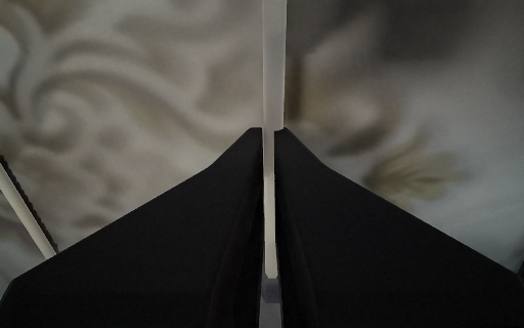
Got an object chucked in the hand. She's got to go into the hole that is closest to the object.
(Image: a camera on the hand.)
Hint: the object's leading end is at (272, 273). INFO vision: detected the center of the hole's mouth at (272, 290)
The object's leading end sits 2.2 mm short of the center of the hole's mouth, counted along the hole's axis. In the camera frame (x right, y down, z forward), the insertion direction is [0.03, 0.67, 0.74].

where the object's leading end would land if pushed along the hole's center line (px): (272, 277)
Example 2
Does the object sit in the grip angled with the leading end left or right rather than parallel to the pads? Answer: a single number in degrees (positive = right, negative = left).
-1
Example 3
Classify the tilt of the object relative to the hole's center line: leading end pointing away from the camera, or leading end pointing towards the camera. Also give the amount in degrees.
away, 1 deg
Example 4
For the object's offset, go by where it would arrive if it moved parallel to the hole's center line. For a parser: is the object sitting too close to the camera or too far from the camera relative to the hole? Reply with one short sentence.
It is too far from the camera.
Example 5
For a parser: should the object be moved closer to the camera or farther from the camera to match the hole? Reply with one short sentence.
It should be moved closer to the camera.
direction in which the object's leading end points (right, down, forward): [0.01, 0.66, 0.75]
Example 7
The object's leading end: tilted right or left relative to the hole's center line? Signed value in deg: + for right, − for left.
-1
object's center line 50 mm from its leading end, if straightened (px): (269, 163)
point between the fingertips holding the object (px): (268, 151)
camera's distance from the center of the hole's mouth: 16.2 cm
